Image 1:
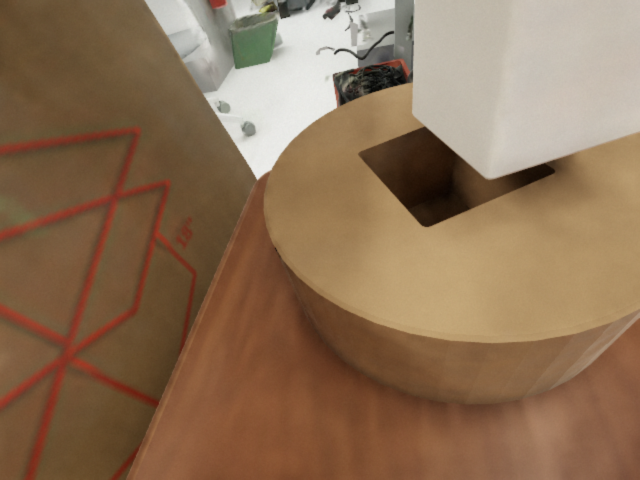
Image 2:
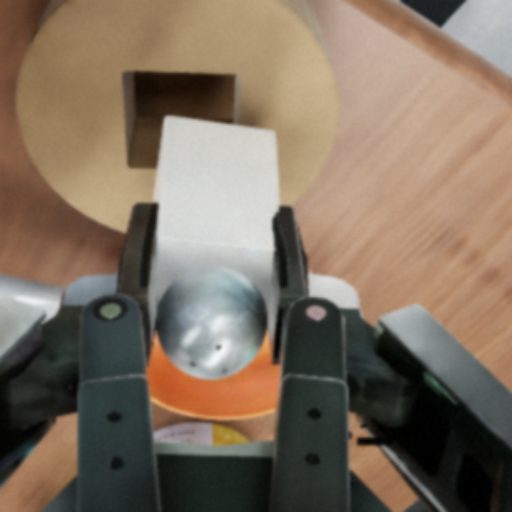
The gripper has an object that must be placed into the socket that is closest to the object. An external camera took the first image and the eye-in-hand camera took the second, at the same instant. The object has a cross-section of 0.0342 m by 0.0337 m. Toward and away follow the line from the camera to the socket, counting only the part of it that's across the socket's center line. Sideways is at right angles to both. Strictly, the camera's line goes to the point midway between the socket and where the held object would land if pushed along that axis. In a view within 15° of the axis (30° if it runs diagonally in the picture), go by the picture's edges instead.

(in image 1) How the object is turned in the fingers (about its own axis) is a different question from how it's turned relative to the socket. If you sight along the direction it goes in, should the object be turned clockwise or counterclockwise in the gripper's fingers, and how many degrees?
Counterclockwise, 7 degrees
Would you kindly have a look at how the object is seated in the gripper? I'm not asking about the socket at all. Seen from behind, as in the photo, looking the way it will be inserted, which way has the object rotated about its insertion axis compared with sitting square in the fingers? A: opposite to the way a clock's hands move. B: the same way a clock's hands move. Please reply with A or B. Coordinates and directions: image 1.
B
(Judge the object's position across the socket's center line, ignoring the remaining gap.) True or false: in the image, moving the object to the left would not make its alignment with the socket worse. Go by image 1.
True
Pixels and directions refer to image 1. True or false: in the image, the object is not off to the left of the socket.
True
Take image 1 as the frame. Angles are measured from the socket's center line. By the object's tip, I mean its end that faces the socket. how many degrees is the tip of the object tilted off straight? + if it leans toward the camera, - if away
+3°
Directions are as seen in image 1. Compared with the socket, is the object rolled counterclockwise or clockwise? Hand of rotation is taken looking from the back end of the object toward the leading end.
Clockwise
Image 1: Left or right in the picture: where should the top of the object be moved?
Right
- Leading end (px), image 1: (514, 121)
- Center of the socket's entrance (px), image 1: (445, 161)
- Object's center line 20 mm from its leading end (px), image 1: (533, 16)
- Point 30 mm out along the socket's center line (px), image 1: (458, 35)
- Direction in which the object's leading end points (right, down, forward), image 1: [0.22, 0.71, 0.67]
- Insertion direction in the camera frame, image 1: [0.19, 0.66, 0.73]
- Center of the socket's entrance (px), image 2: (182, 123)
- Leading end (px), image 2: (212, 170)
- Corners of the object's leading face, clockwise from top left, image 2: (164, 113), (276, 129), (256, 221), (151, 208)
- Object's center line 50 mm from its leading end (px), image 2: (212, 273)
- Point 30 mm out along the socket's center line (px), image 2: (178, 179)
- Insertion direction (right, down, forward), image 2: [-0.09, -0.57, 0.81]
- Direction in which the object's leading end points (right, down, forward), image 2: [-0.09, -0.51, 0.86]
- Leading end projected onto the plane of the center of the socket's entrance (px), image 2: (212, 148)
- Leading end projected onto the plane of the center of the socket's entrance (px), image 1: (502, 165)
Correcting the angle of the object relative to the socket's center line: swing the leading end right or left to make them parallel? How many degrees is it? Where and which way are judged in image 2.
0 degrees
